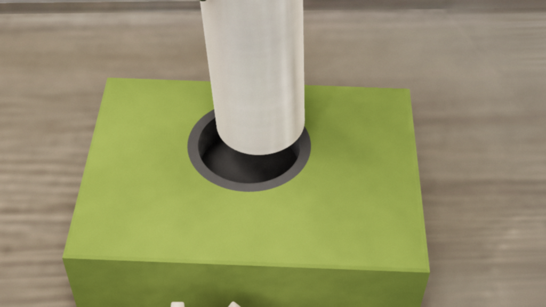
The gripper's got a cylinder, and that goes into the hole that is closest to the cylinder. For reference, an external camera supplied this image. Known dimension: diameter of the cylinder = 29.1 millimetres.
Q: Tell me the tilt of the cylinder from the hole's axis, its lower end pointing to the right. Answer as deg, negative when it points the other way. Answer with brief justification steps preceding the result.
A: Lower end at (260, 122)
30 mm back along its center line: (255, 53)
If it were straight, that would be at (261, 52)
The difference has a component of 5.7 px to the left
At about 3.3 px/mm, that's 5.7 / 3.3 = 1.7 mm
Its tail end leans asin(1.7 / 30) = 3° that way, so its lower end points to the right
So: +3

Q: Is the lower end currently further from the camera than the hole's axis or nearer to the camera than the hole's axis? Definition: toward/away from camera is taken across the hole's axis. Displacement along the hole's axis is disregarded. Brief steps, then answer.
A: Lower end at (260, 122), hole at (249, 144)
Gap along the axis ≈ 4.4 mm
Pushed straight in, it lands at (260, 131)
Its miss has a component of 12.8 px further from the camera
Scale that way ≈ 2.2 px/mm
Offset = 12.8 / 2.2 = 5.8 mm
So: Further
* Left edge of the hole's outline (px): (198, 144)
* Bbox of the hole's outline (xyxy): [198, 108, 300, 183]
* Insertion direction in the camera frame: [-0.02, 0.67, 0.74]
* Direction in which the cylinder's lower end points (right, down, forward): [0.04, 0.66, 0.75]
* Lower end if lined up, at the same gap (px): (249, 134)
